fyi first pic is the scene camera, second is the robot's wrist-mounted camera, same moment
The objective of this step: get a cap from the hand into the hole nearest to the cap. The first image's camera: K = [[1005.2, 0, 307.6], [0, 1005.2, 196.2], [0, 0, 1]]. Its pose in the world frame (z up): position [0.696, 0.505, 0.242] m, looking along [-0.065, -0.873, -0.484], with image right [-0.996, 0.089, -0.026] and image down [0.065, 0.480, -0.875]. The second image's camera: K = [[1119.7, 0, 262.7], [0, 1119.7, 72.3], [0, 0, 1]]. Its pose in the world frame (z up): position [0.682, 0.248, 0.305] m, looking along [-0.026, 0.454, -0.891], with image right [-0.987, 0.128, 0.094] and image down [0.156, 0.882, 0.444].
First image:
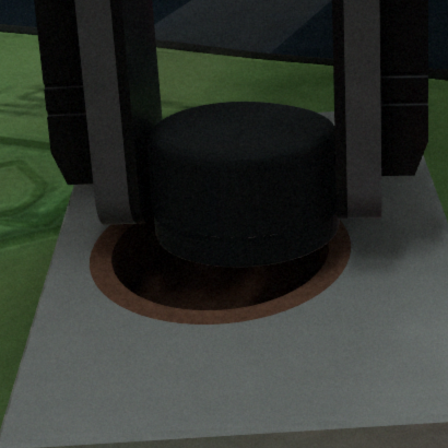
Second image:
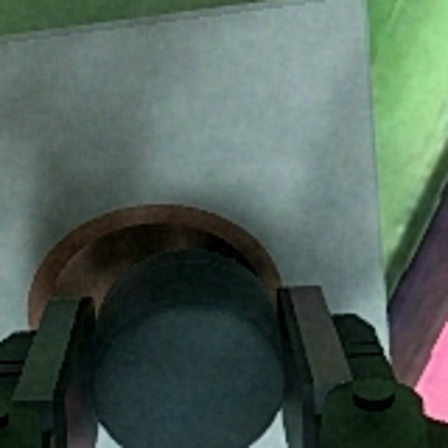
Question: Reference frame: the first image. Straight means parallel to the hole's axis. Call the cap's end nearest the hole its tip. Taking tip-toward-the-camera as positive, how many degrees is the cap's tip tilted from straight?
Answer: 7 degrees
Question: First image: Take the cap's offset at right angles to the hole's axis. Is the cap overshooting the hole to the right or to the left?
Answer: right
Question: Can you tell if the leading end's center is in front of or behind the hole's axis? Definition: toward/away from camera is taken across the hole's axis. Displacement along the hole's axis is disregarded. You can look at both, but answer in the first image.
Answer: in front
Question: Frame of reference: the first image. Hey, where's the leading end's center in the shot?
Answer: (248, 230)
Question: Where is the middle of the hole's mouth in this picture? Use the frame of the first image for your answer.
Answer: (221, 247)
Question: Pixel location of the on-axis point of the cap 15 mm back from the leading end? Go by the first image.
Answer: (243, 141)
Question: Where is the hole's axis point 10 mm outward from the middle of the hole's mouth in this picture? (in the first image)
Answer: (216, 193)
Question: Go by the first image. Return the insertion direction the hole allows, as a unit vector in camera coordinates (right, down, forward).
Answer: [0.03, 0.87, 0.48]
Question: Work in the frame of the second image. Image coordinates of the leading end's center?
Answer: (186, 326)
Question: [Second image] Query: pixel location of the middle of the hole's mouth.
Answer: (157, 311)
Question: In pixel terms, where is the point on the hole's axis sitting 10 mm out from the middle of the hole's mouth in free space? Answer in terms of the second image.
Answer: (157, 352)
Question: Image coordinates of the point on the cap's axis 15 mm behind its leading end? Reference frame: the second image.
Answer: (189, 381)
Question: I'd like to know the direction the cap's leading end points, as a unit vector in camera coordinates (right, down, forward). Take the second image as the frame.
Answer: [-0.09, -0.34, 0.94]
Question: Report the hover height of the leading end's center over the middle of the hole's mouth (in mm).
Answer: 4 mm
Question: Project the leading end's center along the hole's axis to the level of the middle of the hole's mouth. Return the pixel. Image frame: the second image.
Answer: (185, 312)
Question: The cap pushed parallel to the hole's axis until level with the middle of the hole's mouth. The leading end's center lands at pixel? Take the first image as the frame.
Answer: (249, 249)
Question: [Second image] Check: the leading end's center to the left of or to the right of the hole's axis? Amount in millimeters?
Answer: right, 5 mm
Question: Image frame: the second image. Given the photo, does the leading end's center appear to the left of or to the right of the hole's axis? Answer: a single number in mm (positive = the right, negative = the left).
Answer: 5
